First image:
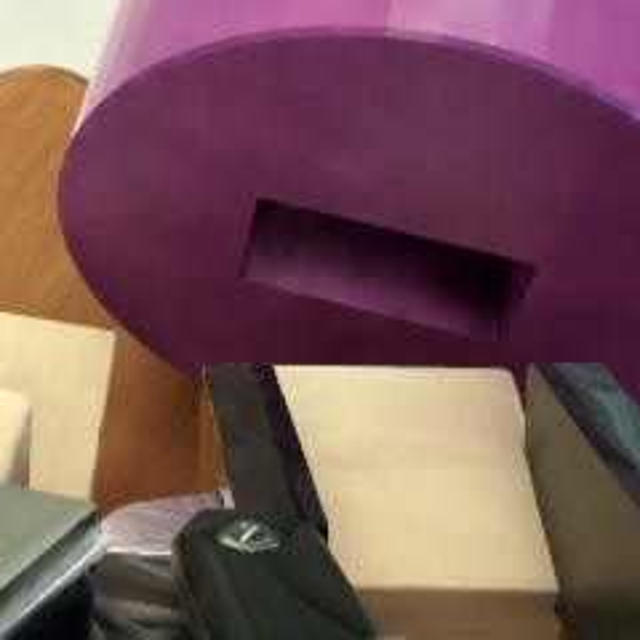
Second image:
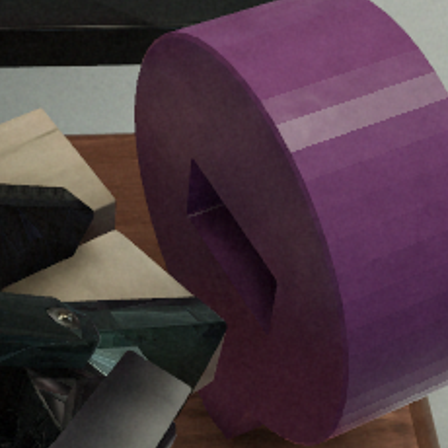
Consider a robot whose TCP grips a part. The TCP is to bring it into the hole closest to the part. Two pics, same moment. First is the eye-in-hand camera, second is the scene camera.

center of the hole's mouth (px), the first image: (381,271)
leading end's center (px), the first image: (367,406)
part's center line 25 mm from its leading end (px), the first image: (402,596)
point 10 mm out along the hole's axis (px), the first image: (369,343)
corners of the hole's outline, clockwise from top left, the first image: (257,196), (540,265), (500,344), (237,278)
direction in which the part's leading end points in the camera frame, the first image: [0.03, -0.66, 0.75]
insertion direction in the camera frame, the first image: [0.28, -0.75, 0.60]
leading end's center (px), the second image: (166,303)
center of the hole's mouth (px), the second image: (229,246)
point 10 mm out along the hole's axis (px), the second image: (180,264)
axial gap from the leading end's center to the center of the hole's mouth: 13.4 mm
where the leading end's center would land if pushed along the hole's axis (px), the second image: (231,278)
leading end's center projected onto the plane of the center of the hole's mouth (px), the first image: (383,311)

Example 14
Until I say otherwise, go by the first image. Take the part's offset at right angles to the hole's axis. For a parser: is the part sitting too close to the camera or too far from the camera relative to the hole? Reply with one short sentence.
It is too far from the camera.

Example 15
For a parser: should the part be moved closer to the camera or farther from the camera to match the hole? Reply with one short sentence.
It should be moved closer to the camera.

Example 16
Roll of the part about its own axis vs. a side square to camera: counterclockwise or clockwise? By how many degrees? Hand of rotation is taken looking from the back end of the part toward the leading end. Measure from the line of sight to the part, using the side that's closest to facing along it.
clockwise, 14.3°

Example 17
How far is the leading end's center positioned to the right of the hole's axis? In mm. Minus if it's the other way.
1.0

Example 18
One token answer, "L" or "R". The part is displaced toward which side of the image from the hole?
R

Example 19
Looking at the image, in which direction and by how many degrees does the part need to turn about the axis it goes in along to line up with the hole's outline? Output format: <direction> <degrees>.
clockwise 3.9

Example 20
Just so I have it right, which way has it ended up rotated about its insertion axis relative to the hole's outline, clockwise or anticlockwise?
Anticlockwise

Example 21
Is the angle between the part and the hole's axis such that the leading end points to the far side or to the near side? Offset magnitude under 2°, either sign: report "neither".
far side

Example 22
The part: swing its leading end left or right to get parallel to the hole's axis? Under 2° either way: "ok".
right

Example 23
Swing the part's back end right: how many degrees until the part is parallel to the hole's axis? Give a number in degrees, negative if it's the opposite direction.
-15.2

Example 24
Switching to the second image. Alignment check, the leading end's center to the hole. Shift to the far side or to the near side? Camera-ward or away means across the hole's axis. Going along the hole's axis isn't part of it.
near side

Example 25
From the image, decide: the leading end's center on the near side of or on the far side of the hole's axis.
far side

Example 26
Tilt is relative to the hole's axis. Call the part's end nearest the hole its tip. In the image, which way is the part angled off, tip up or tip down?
Tip up

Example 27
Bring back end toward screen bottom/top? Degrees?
Toward screen top, 5.9°
